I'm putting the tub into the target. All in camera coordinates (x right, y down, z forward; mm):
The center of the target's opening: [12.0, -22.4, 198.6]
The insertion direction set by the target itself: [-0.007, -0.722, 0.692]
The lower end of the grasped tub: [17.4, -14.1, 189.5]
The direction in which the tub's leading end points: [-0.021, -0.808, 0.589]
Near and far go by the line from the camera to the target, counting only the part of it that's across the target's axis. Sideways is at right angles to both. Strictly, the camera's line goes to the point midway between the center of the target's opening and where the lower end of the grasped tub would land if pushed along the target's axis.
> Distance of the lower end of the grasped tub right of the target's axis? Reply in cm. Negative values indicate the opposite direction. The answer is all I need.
0.53
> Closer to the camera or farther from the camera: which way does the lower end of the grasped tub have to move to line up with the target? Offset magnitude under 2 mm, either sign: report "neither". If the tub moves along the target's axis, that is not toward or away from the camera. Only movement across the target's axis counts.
neither
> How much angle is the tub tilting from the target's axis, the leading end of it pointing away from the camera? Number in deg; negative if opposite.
-7.7
